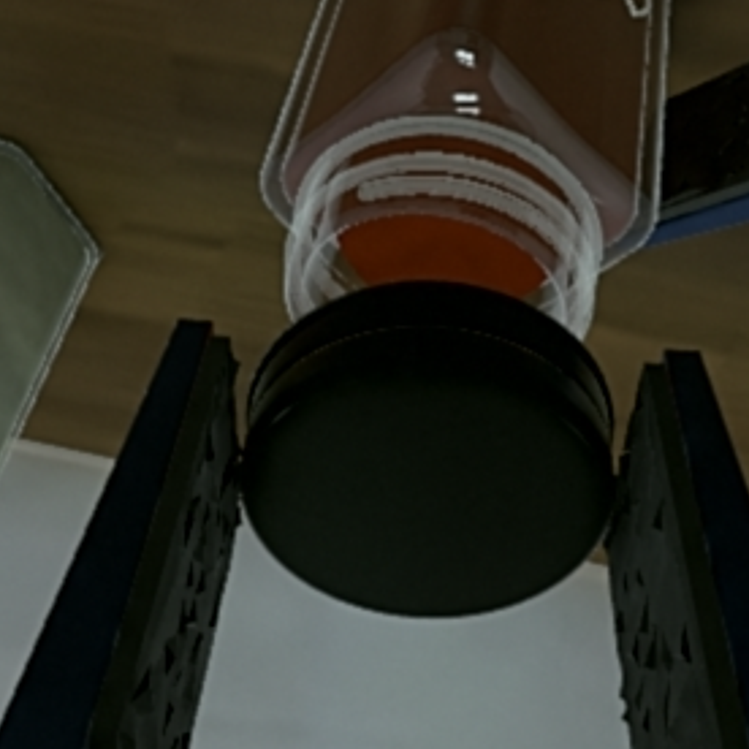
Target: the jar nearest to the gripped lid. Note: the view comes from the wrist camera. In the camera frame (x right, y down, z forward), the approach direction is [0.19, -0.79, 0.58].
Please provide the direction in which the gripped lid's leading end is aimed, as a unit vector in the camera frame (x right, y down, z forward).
[0.08, -0.68, 0.72]

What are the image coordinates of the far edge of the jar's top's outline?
(412, 409)

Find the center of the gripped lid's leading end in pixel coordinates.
(428, 426)

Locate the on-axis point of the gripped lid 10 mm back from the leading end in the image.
(424, 489)

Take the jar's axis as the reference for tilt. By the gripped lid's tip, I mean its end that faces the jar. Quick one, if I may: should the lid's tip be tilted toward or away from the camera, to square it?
Toward

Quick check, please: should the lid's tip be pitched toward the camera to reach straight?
Yes

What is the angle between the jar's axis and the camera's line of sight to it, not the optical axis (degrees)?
48

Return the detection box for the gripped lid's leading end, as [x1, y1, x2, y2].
[247, 277, 614, 547]

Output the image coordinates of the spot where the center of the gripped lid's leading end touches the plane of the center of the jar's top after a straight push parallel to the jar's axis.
(445, 334)

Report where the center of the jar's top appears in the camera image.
(429, 317)

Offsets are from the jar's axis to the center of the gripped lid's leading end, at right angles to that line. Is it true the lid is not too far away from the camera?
No

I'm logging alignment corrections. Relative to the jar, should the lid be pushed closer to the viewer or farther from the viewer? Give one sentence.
It should be pushed closer to the viewer.

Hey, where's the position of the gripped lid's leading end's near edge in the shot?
(455, 278)

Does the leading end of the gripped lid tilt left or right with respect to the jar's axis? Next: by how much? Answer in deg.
5° left

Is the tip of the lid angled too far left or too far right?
Too far left
